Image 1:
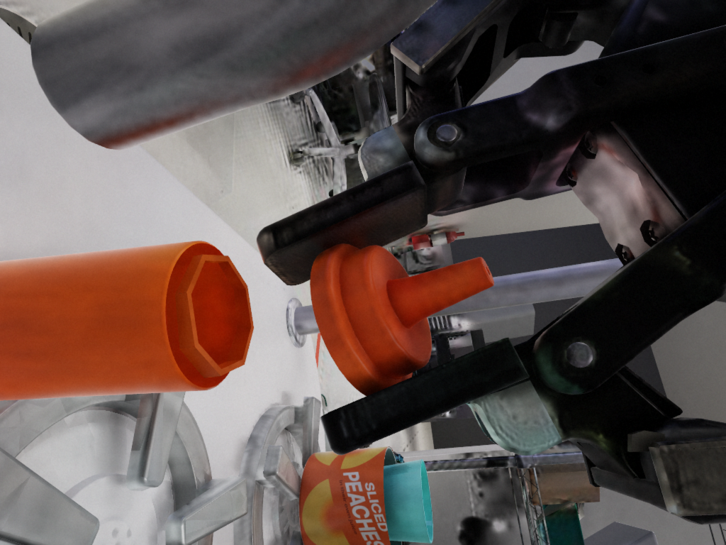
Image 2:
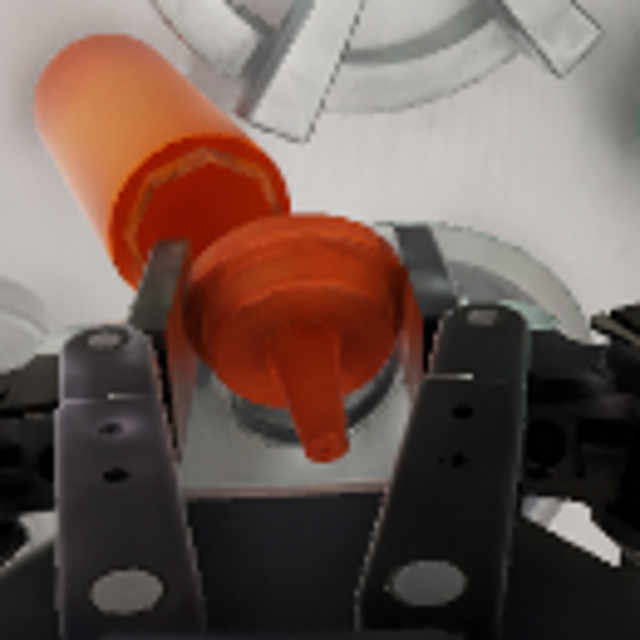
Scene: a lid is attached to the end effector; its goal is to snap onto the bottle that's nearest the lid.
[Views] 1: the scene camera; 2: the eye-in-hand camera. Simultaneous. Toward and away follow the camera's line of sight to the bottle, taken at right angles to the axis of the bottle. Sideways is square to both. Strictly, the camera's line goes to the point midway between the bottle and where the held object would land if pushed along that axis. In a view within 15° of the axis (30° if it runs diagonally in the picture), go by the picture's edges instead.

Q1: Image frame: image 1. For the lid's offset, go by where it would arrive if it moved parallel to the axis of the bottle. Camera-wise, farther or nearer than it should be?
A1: Farther

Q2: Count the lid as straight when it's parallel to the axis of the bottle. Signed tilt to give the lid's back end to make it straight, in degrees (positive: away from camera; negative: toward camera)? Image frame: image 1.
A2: +14°

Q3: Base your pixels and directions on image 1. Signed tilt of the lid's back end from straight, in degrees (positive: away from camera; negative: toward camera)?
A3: -14°
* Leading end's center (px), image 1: (356, 322)
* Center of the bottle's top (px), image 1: (225, 313)
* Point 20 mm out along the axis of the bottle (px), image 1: (305, 300)
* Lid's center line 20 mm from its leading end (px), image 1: (435, 285)
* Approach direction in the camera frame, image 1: [-0.97, 0.16, 0.19]
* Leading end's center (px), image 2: (293, 294)
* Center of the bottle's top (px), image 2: (208, 231)
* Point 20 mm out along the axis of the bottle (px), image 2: (237, 283)
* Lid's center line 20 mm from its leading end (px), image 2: (306, 393)
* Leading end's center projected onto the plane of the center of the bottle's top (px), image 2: (240, 213)
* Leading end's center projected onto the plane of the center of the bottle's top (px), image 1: (230, 340)

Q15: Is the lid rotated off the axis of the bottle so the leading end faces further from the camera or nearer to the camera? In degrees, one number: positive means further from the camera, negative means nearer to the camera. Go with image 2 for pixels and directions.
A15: -10

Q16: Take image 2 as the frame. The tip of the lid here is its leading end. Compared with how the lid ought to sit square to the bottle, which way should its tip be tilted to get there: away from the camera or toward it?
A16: Away from the camera
